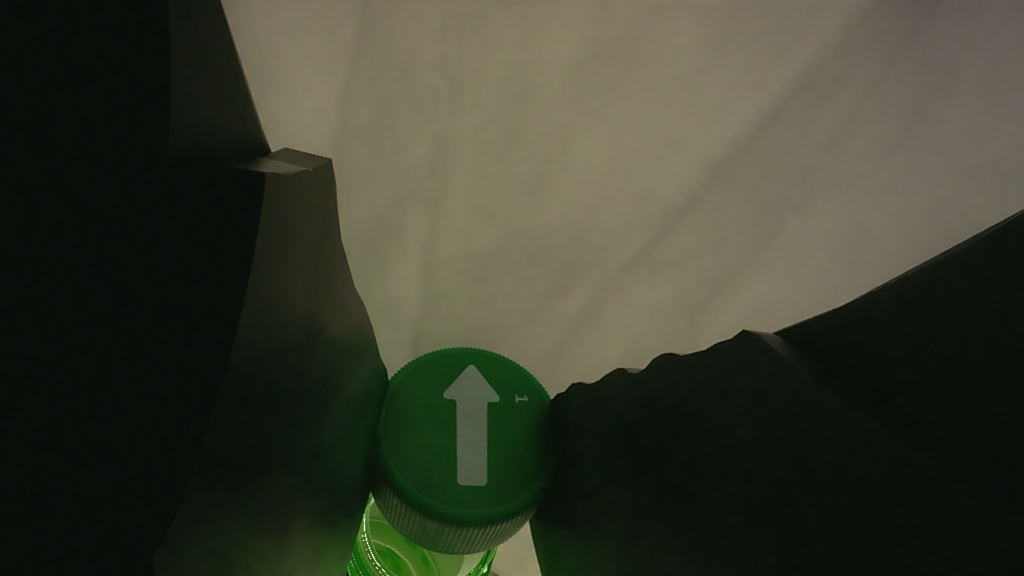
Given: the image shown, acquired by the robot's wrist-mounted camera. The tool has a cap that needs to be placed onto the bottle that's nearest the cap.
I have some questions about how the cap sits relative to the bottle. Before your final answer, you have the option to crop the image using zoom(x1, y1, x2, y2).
zoom(230, 236, 570, 576)
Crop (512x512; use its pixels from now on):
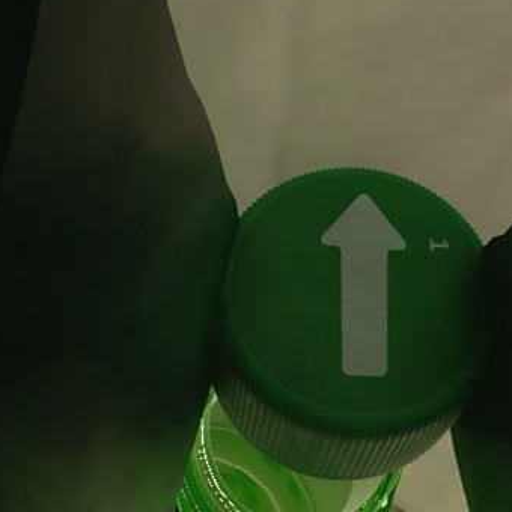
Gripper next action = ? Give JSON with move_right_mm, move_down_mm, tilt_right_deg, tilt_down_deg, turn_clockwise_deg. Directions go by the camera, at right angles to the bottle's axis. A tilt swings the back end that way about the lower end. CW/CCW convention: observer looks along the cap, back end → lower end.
{"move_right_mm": -1.5, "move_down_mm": 6.3, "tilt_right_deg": 7, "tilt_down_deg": 3, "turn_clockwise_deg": 0}
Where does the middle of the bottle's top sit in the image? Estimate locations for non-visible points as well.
(307, 417)
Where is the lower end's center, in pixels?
(345, 334)
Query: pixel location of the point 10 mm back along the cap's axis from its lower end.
(360, 291)
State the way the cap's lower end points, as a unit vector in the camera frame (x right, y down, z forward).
[-0.23, 0.69, 0.68]
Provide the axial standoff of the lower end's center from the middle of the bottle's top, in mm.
9.0 mm
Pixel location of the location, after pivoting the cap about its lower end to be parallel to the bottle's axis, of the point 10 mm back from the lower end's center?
(371, 296)
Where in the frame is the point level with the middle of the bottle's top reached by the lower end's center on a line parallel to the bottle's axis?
(325, 363)
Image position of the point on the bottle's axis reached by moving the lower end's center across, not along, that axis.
(327, 391)
